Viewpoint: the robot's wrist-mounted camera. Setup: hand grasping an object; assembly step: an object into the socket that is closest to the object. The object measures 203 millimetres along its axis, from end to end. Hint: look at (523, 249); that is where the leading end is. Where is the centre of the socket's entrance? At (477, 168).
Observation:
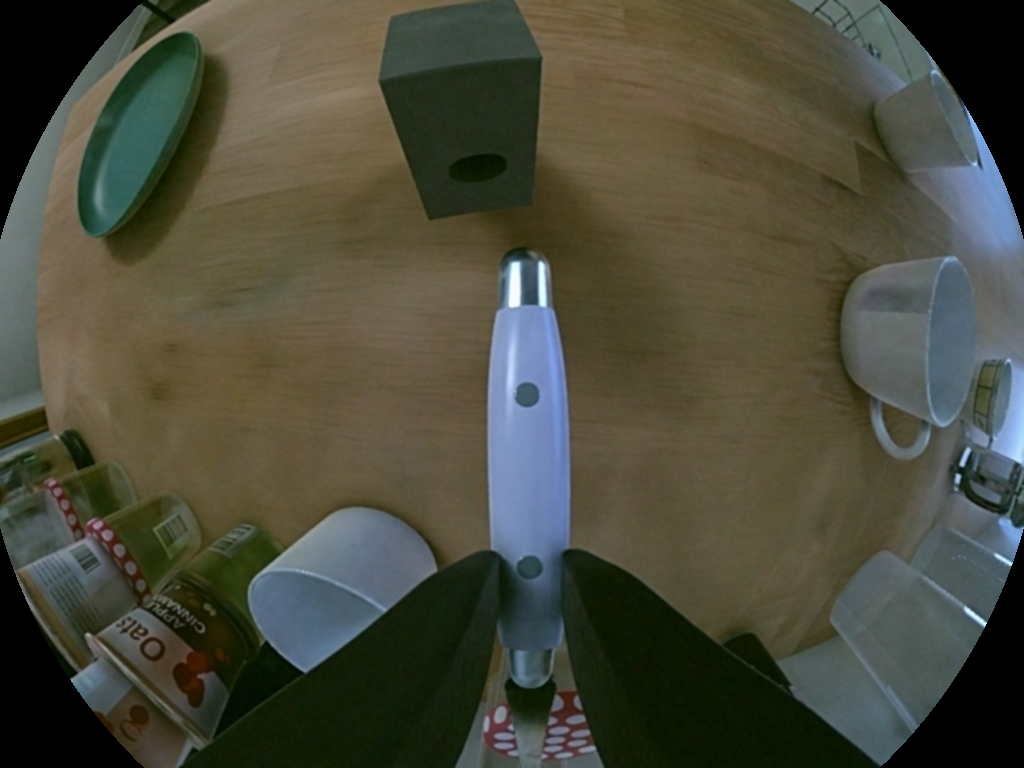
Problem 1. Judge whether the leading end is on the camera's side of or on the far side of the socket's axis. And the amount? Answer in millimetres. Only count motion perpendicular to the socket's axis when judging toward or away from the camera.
camera's side, 4 mm
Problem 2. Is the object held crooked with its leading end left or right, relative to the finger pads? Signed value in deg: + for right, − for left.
0
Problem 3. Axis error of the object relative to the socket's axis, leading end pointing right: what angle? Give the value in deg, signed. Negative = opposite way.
7
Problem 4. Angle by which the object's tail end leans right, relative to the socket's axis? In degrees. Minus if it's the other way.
-7
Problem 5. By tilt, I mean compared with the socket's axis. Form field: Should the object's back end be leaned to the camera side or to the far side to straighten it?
The back end should be leaned 3° to the far side.
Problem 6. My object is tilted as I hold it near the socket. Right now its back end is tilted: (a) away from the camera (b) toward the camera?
b
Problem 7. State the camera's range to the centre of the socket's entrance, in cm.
11.7 cm
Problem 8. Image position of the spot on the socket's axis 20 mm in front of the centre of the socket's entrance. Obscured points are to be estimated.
(485, 219)
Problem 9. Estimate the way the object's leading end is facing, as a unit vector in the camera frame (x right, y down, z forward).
[-0.01, -0.98, 0.21]
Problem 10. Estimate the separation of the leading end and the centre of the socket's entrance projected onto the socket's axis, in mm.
34 mm
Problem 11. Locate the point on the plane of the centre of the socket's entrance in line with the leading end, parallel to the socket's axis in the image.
(504, 154)
